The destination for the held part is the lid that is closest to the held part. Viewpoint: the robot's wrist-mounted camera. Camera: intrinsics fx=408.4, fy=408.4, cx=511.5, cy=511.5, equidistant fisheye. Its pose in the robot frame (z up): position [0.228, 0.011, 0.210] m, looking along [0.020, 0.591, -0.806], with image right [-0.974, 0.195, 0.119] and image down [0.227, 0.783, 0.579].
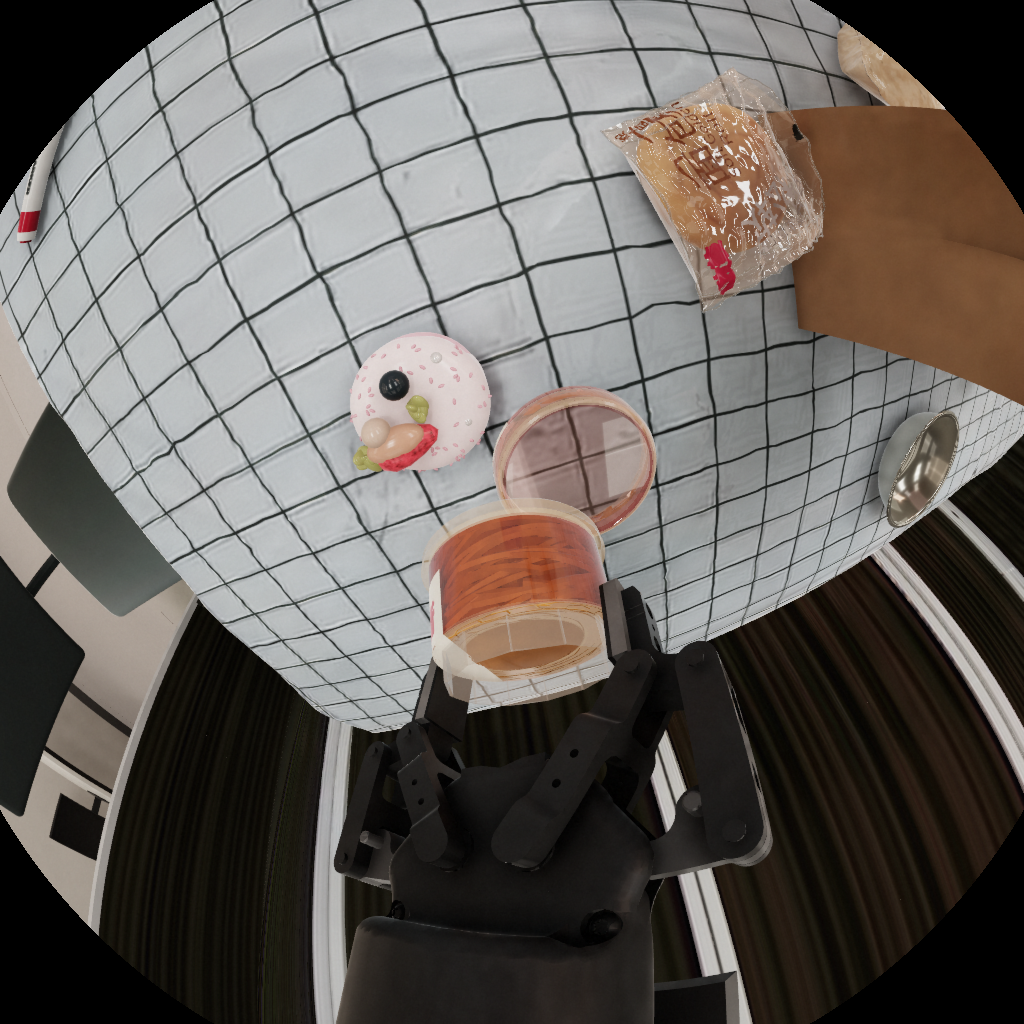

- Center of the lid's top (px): [580, 477]
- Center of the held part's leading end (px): [512, 559]
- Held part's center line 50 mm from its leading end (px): [529, 660]
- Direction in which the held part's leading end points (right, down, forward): [-0.13, -0.73, 0.67]
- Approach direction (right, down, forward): [-0.12, -0.58, 0.81]
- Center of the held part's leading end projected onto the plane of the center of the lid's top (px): [510, 545]
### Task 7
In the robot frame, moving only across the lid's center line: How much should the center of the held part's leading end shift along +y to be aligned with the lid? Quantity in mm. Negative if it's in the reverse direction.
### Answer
-29
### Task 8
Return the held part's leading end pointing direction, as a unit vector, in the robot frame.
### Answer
[-0.02, -0.20, -0.98]
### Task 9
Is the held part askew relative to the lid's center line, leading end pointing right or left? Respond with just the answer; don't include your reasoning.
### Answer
Right
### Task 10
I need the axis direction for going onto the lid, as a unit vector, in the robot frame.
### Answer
[0.00, 0.00, -1.00]
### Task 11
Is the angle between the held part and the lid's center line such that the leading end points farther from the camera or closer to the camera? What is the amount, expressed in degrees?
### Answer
Closer, 11°
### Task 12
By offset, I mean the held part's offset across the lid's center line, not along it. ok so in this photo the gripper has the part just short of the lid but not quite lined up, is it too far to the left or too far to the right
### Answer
too far to the left
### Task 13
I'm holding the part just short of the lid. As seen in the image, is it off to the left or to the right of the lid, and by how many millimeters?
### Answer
To the left, 41 mm
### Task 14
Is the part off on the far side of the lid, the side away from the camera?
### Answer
Yes
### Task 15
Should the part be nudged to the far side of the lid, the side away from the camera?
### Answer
No
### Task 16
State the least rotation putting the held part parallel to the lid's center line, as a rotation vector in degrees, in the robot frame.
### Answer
[12, -1, 0]
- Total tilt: 12°
